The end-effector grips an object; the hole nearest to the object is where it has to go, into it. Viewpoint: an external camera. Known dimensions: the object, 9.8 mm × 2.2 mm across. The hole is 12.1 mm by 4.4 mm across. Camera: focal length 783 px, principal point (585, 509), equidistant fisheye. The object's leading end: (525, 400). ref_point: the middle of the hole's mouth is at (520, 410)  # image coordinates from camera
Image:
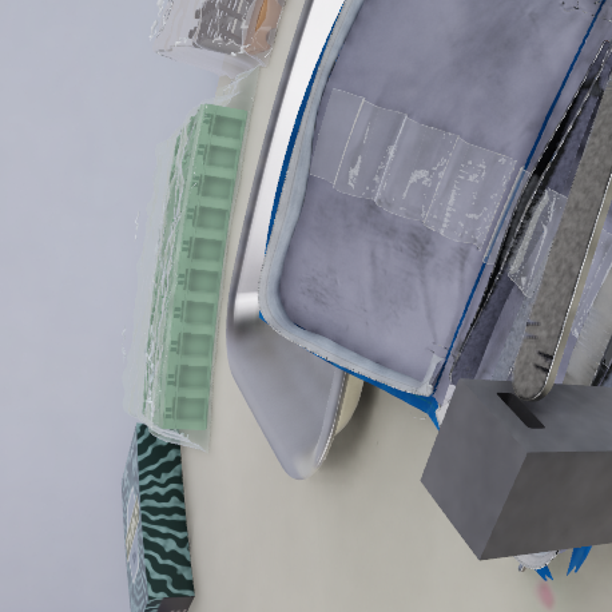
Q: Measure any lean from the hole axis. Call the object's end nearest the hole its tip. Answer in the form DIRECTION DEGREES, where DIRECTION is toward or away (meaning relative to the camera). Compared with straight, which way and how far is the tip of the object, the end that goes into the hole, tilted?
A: toward 18.6
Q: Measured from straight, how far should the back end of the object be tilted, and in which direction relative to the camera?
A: 18.6°, toward the camera
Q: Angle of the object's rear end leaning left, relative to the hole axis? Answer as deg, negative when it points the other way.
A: 6.9
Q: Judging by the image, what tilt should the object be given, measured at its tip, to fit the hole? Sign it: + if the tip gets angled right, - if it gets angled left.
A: -6.9°
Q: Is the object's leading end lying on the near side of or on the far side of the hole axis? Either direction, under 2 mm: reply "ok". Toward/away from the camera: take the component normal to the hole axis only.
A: ok
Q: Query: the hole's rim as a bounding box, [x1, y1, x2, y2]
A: [495, 392, 547, 428]
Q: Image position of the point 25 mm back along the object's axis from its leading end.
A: (565, 271)
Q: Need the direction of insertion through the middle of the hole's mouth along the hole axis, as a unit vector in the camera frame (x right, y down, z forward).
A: [-0.40, 0.78, 0.48]
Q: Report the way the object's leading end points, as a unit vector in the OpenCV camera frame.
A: [-0.30, 0.93, 0.20]
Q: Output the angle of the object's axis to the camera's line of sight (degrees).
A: 85.0
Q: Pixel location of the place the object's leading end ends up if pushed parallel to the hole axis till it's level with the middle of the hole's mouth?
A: (521, 410)
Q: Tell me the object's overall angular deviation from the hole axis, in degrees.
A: 19.8
